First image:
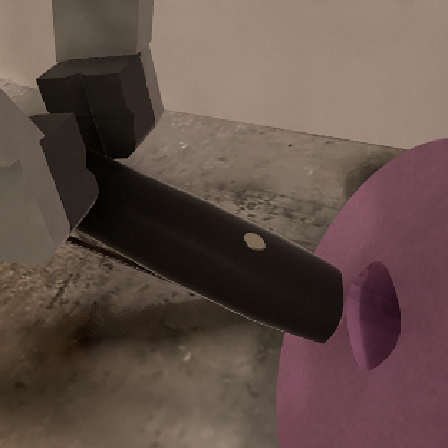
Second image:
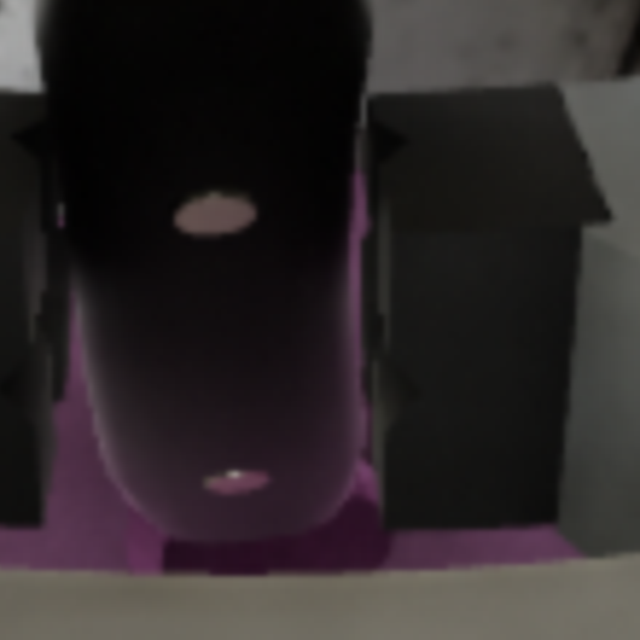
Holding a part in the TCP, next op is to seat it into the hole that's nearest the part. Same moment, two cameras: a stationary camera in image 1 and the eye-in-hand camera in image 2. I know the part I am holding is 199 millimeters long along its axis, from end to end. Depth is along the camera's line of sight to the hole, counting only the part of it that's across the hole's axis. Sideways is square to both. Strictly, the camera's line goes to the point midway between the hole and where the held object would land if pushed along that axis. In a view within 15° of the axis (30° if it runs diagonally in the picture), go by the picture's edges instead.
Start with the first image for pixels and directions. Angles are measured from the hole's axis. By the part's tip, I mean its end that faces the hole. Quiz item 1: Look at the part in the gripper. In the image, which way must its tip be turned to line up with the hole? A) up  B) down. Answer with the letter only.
A
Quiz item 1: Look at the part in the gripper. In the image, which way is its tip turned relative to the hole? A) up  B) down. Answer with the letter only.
B
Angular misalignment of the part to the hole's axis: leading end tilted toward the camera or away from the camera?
Toward
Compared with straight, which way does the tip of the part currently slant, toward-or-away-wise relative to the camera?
Toward the camera
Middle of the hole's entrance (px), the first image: (371, 312)
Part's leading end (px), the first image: (338, 311)
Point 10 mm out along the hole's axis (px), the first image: (322, 290)
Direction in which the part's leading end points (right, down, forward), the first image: [0.90, 0.44, -0.06]
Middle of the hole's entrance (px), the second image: (257, 530)
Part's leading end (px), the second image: (235, 491)
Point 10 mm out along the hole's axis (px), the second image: (239, 503)
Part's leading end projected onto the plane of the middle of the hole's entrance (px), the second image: (245, 506)
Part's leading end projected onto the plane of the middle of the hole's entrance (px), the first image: (364, 322)
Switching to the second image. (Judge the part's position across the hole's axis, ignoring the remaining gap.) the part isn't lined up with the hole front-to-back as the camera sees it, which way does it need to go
forward, toward the camera
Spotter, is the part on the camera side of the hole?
No
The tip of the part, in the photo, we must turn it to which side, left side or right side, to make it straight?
right
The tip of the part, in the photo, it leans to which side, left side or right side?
left
